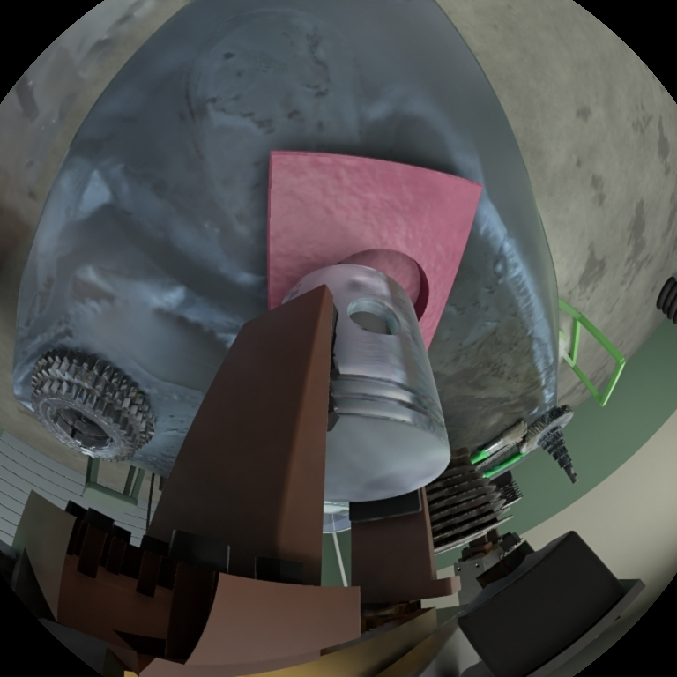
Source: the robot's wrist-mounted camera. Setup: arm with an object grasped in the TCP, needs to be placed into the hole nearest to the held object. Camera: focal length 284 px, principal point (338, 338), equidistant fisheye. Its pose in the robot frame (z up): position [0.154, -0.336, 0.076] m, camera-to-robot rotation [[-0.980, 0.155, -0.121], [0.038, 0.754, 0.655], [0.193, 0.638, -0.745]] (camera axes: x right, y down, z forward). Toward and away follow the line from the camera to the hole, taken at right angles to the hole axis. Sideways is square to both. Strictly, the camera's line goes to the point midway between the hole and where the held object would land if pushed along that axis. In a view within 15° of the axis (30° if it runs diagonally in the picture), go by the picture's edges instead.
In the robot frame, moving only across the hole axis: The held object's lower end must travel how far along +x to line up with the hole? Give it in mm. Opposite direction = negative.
-15.3
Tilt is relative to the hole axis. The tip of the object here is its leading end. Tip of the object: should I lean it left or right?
Left.
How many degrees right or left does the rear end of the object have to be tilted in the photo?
12° right.
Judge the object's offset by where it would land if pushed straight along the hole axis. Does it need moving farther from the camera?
Yes.
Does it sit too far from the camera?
No.
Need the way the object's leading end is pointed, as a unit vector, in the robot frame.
[-0.23, 0.01, -0.97]
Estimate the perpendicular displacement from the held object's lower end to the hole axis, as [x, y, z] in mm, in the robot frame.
[-15.3, 1.5, 0.0]
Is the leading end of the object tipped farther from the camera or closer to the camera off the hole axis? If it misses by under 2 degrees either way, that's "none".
farther
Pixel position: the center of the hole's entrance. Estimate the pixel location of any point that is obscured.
(373, 306)
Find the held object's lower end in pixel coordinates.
(347, 326)
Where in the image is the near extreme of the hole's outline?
(352, 254)
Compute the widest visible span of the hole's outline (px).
122
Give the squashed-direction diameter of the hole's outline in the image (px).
98
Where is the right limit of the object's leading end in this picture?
(413, 307)
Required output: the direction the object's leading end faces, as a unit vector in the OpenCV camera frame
[0.04, -0.65, 0.76]
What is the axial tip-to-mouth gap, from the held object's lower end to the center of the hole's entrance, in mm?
13.9
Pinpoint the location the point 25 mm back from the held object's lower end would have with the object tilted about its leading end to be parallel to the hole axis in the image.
(362, 371)
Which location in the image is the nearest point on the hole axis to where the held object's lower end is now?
(382, 324)
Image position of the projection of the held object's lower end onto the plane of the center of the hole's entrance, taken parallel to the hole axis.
(340, 308)
